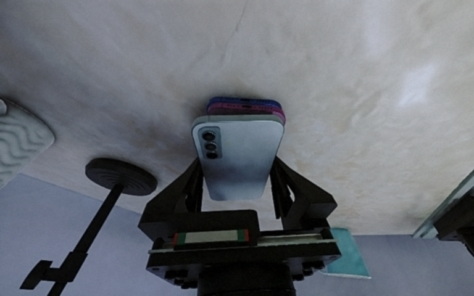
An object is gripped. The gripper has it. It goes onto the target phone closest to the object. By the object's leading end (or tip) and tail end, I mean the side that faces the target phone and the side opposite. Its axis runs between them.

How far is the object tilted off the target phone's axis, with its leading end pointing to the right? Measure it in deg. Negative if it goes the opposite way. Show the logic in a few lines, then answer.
Leading end at [236, 168]
10 mm back along its center line: [237, 176]
If it were straight, that would be at [235, 176]
The difference has a component of 1.3 px to the right
At about 0.95 px/mm, that's 1.3 / 0.95 = 1.4 mm
Its tail end leans asin(1.4 / 10) = 8° that way, so its leading end points to the left
=> -8

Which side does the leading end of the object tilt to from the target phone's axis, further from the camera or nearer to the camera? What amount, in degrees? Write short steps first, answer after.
Leading end at [236, 168]
10 mm back along its center line: [237, 176]
If it were straight, that would be at [235, 176]
The difference has a component of 0.1 px nearer to the camera
At about 0.46 px/mm, that's 0.1 / 0.46 = 0.2 mm
Its tail end leans asin(0.2 / 10) = 1° that way, so its leading end points further from the camera
=> 1° further

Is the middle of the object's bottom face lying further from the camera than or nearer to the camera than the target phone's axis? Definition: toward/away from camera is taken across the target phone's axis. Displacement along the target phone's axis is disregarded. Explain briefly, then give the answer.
Leading end at [236, 168], target phone at [242, 159]
Gap along the axis ≈ 17.4 mm
Pushed straight on, it lands at [238, 155]
Its miss has a component of 3.8 px nearer to the camera
Scale that way ≈ 0.49 px/mm
Offset = 3.8 / 0.49 = 7.8 mm
=> Nearer

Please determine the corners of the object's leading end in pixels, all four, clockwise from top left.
[189, 115], [286, 113], [260, 194], [211, 196]

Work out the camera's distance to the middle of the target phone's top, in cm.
18.9 cm

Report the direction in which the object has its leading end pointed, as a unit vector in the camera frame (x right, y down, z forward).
[-0.05, -0.77, 0.64]

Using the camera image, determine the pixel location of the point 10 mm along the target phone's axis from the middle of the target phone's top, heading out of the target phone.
[241, 166]
